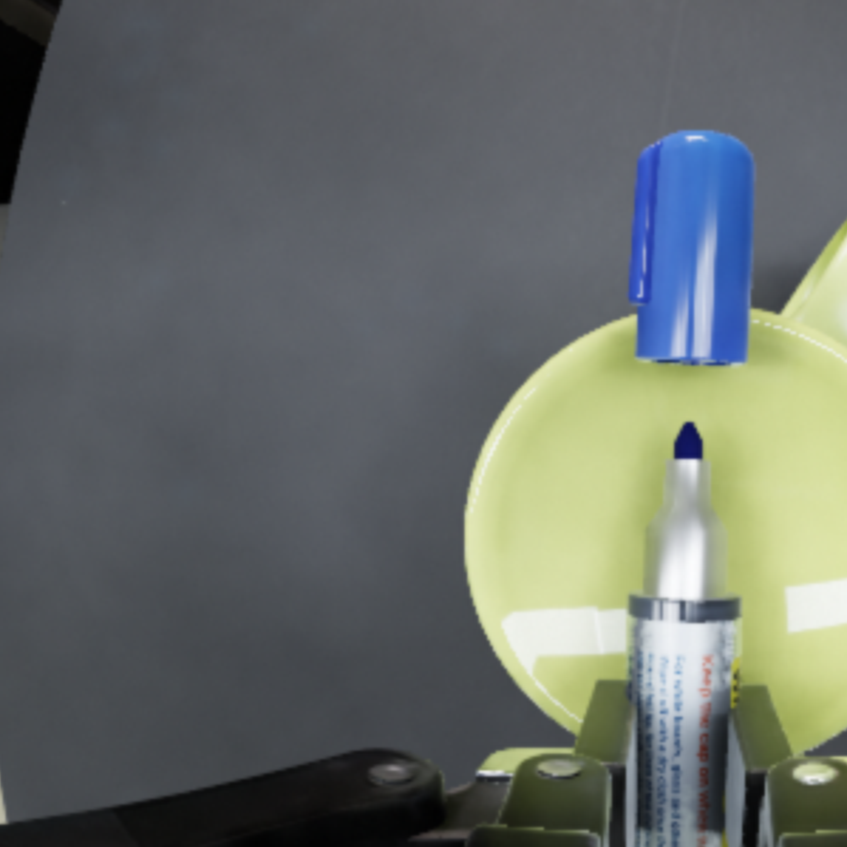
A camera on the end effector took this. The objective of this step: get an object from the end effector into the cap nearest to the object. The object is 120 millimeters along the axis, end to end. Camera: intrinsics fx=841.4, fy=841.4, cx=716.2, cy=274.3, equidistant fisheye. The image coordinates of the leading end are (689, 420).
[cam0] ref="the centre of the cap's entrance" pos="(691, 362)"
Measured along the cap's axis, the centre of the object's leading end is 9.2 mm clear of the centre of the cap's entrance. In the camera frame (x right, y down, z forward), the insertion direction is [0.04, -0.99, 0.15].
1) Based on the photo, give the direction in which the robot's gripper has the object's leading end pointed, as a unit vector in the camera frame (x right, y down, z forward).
[0.02, -0.96, 0.26]
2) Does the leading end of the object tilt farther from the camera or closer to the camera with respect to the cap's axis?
Farther
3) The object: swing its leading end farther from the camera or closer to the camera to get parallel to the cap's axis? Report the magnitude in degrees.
Closer, 6.4°
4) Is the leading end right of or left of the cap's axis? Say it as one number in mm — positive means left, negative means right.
-0.1
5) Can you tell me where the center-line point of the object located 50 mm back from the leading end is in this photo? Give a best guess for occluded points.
(681, 731)
